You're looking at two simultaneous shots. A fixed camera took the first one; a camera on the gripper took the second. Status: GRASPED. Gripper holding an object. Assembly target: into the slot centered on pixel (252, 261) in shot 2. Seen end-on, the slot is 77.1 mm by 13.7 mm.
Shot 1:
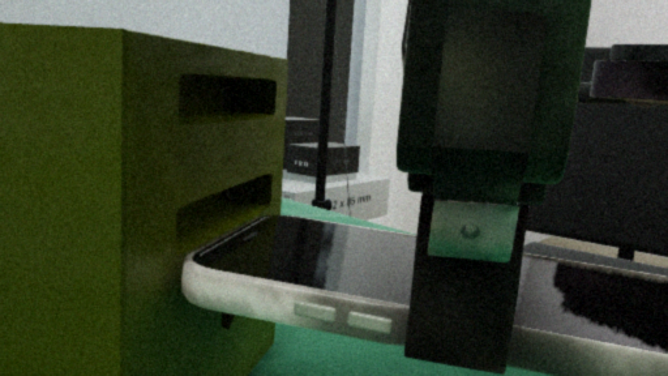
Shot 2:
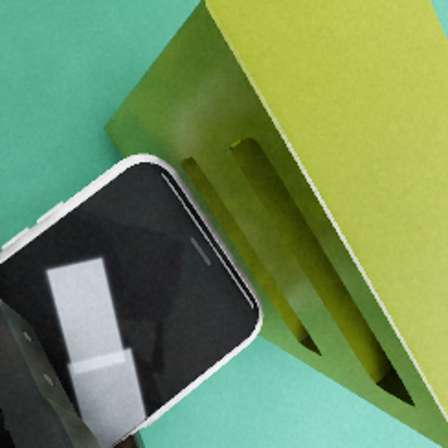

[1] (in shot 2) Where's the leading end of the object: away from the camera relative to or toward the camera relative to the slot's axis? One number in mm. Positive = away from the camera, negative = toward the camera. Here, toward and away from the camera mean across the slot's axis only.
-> 5.4
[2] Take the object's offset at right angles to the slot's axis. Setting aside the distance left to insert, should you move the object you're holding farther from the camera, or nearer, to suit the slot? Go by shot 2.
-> Nearer
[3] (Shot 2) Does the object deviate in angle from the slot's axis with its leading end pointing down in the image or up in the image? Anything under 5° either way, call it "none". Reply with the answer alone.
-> none
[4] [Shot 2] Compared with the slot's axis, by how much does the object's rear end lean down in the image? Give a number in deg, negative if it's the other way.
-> -1
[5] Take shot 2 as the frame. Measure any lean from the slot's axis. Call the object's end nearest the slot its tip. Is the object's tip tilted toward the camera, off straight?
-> Yes.
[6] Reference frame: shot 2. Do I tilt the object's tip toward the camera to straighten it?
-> No.
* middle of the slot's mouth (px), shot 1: (232, 207)
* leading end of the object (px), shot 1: (223, 248)
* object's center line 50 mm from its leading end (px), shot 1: (386, 277)
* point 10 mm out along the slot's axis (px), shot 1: (262, 210)
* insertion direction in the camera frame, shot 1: [-0.97, -0.10, 0.21]
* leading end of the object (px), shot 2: (215, 234)
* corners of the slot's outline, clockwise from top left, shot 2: (177, 161), (193, 155), (324, 358), (299, 344)
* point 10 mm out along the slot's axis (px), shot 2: (228, 281)
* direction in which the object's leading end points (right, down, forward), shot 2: [0.79, -0.60, 0.06]
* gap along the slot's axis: 2.0 mm
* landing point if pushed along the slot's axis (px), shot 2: (219, 230)
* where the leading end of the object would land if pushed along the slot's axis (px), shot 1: (217, 247)
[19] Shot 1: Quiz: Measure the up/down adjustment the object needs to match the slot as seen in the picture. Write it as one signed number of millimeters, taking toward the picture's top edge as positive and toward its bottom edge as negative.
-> +12.7 mm
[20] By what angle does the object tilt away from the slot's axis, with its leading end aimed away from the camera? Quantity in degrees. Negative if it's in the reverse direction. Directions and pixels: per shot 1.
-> -1
